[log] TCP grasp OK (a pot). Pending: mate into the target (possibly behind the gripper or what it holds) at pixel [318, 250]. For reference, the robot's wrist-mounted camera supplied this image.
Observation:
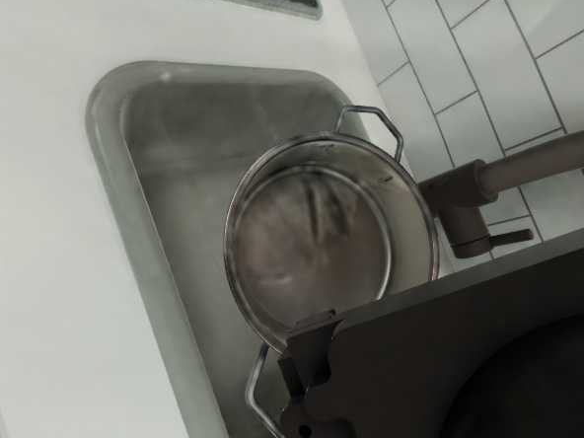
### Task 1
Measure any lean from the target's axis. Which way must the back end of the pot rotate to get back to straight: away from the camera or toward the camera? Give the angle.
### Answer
Away from the camera, 15.8°

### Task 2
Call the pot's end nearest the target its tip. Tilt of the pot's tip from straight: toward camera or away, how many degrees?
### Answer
Away, 15.8°

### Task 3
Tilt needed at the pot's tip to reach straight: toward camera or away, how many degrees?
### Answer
Toward, 15.8°

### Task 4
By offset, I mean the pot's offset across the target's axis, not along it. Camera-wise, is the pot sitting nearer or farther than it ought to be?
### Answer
nearer

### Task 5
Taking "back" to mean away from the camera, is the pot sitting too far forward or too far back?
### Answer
too far forward
